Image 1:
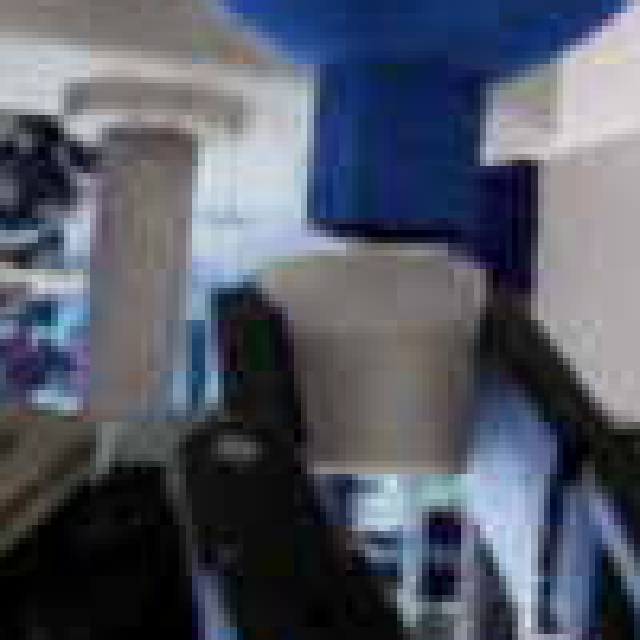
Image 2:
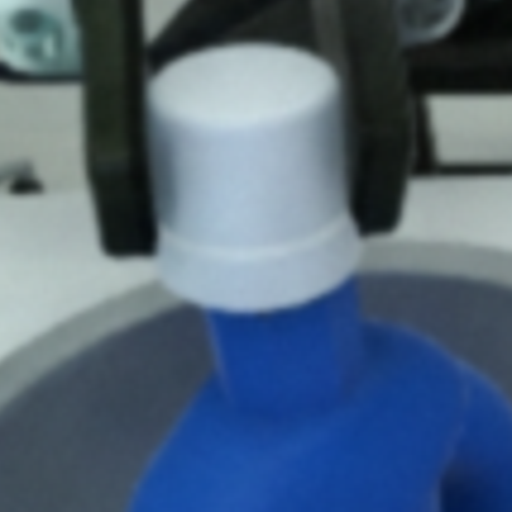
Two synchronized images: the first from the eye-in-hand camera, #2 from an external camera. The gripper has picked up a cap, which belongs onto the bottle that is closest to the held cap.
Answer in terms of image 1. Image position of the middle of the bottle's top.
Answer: [389, 233]
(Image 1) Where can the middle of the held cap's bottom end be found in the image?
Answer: [369, 267]
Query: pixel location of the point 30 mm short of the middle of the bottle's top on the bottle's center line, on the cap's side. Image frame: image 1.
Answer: [371, 503]
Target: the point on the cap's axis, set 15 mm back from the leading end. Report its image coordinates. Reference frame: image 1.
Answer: [370, 400]
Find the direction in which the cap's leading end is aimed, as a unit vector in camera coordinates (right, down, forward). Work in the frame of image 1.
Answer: [0.03, -0.98, 0.19]
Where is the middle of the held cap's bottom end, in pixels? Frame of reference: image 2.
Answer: [257, 253]
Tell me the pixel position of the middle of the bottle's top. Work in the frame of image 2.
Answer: [273, 266]
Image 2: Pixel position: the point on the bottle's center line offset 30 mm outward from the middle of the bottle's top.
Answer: [235, 44]
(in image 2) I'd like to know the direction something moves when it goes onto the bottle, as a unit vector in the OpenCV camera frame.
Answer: [0.11, 0.77, 0.62]
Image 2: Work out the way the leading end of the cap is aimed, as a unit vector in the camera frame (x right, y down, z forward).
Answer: [0.04, 0.79, 0.61]
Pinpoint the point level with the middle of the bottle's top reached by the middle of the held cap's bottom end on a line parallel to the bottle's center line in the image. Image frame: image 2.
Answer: [262, 278]
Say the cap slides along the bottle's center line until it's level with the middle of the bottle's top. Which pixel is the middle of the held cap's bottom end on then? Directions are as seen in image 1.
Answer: [371, 234]
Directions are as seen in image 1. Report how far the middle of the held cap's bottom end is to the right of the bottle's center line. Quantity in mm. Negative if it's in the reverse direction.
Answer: -2.0
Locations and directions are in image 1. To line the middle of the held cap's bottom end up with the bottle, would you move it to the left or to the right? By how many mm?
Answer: 2.0 mm right
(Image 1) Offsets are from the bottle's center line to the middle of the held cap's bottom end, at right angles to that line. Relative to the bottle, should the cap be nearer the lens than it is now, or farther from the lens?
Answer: Nearer
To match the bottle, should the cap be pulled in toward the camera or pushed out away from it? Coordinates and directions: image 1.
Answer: Pulled in
